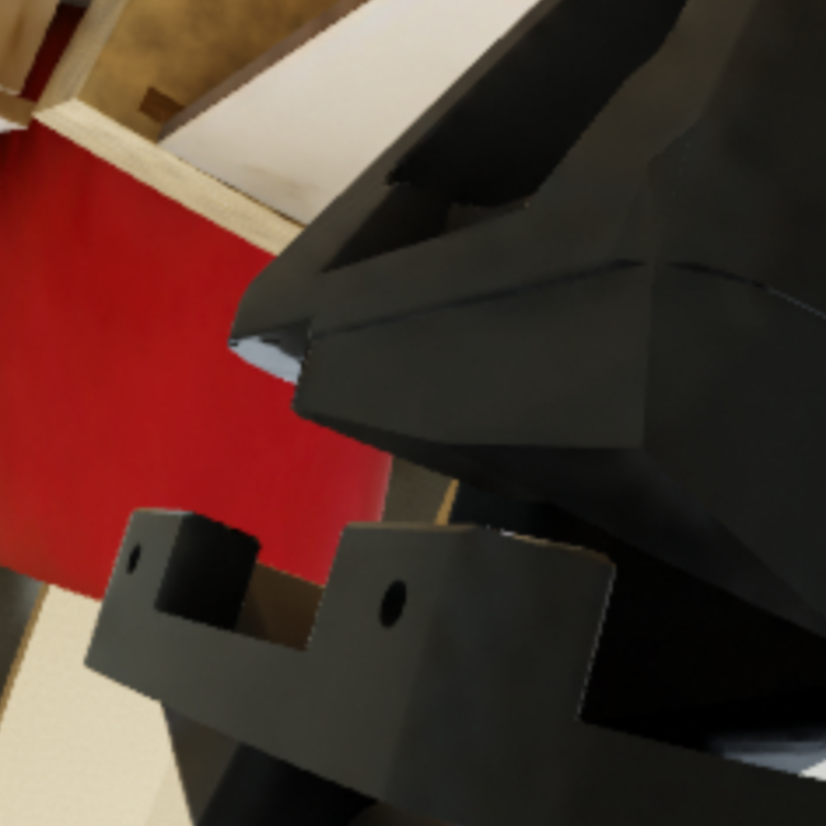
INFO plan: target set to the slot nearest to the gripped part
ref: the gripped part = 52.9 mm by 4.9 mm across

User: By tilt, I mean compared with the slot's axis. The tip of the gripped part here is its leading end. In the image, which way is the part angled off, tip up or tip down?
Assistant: Tip down

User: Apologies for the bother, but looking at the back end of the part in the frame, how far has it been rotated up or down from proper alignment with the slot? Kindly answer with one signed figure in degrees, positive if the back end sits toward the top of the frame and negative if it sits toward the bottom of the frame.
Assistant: +10°

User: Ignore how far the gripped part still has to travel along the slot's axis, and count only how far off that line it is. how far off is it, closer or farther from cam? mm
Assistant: farther, 2.6 mm

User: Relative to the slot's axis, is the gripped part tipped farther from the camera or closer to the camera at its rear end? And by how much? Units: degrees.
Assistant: farther, 4 degrees

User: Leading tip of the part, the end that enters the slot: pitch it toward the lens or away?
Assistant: Away

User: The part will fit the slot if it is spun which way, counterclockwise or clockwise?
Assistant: clockwise

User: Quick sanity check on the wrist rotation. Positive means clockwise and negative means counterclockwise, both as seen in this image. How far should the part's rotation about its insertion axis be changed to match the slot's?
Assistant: 2°
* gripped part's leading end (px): (269, 194)
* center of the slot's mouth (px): (253, 163)
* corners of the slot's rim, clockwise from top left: (149, 85), (366, 211), (355, 235), (137, 110)
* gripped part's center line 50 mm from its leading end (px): (370, 142)
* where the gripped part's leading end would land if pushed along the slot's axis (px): (268, 194)
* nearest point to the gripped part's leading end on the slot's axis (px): (254, 162)
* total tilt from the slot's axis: 10 degrees
